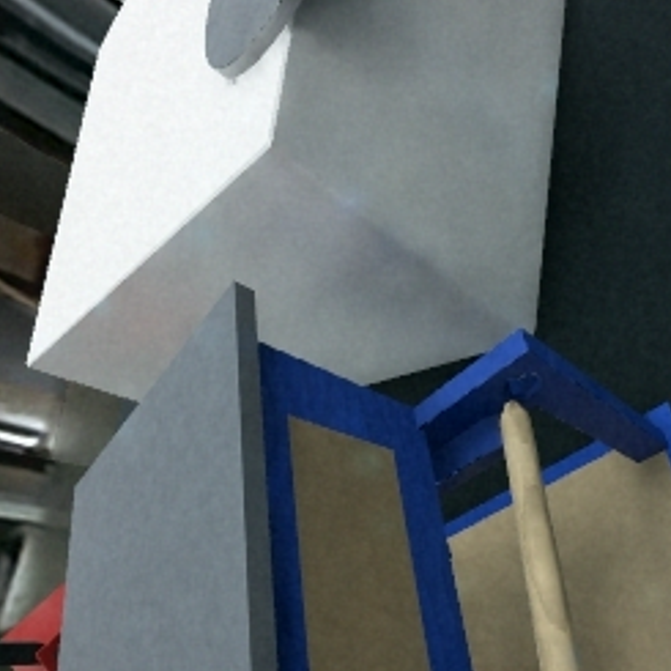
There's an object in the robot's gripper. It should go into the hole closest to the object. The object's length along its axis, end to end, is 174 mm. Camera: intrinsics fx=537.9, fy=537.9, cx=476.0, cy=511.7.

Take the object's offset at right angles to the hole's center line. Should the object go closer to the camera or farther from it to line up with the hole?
Closer
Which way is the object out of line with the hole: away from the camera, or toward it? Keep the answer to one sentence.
It is out of line away from the camera.
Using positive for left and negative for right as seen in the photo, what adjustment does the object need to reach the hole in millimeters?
-4.0 mm
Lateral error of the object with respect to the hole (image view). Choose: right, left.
Left
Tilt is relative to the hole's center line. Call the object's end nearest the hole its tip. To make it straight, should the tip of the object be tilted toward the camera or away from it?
The tip should be tilted 12° toward the camera.
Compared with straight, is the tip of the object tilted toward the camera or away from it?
The tip is tilted 12° away from the camera.
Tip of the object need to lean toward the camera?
Yes
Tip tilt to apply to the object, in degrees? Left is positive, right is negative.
+4°
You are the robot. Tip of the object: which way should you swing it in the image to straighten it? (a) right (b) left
b
